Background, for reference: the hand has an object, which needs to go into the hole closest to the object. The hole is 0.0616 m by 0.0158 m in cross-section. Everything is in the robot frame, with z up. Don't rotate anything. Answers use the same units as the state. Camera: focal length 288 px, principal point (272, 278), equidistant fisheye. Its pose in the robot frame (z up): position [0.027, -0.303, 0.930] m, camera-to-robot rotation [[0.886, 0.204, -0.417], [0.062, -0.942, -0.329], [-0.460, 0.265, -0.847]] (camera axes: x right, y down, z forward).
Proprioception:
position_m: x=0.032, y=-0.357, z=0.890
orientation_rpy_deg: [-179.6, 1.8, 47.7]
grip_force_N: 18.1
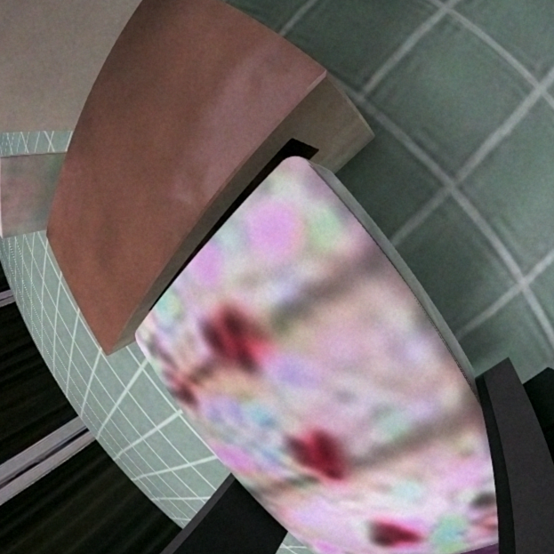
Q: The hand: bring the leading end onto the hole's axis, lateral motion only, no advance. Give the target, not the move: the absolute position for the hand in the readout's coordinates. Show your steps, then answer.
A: Now at x=0.032, y=-0.357, z=0.890
Move by x=-0.002, y=-0.002, z=-0.013
x: 0.032 - 0.002 = 0.030
y: -0.357 - 0.002 = -0.359
z: 0.890 - 0.013 = 0.877
Answer: x=0.030, y=-0.359, z=0.877
